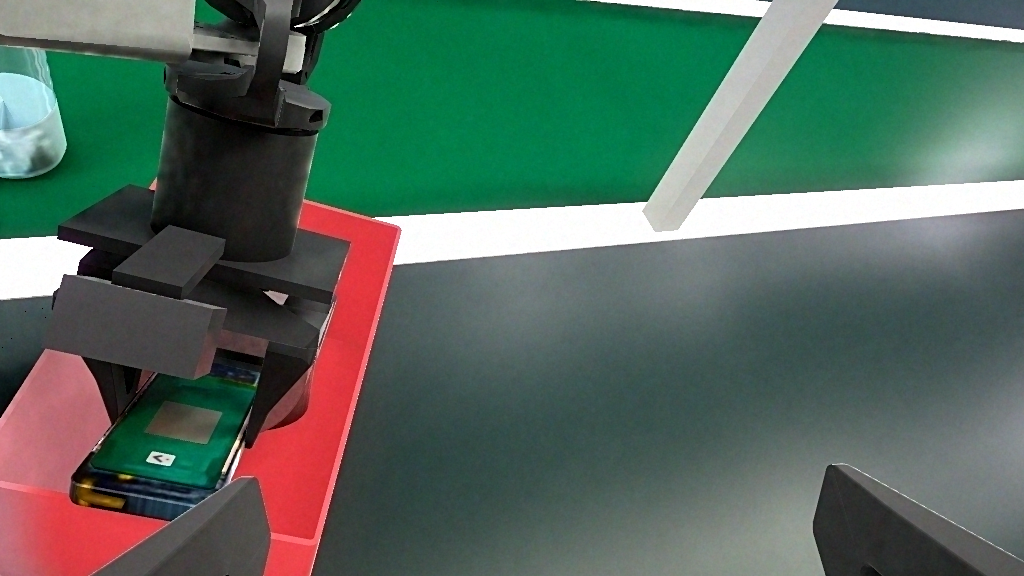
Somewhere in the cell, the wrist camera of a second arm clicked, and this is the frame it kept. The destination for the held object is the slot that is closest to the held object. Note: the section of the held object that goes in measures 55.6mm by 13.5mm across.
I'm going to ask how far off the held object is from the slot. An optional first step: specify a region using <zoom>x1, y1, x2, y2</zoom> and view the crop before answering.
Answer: <zoom>90, 240, 390, 540</zoom>
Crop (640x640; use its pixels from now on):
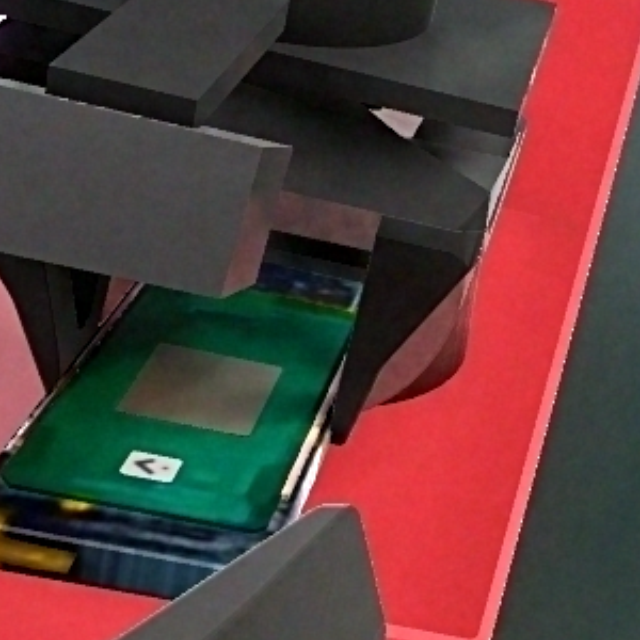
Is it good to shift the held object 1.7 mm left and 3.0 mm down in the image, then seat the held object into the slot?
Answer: Not yet. That move goes the wrong way. Swing the held object's tail end 6° up in the image, pivoting on its leading end. Shift the held object 1.7 mm left and 3.0 mm up in the image. Then slide it straight in.
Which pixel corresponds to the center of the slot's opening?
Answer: [276, 262]
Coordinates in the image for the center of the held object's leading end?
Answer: [277, 281]
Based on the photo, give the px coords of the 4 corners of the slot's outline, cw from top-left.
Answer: [161, 204], [400, 257], [386, 317], [149, 267]
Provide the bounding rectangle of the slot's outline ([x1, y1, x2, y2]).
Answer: [149, 204, 400, 317]
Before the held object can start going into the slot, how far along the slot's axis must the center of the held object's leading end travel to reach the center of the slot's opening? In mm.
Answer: 6.0 mm
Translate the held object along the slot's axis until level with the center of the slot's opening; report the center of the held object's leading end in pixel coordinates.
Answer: [284, 272]
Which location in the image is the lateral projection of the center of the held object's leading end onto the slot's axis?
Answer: [269, 271]
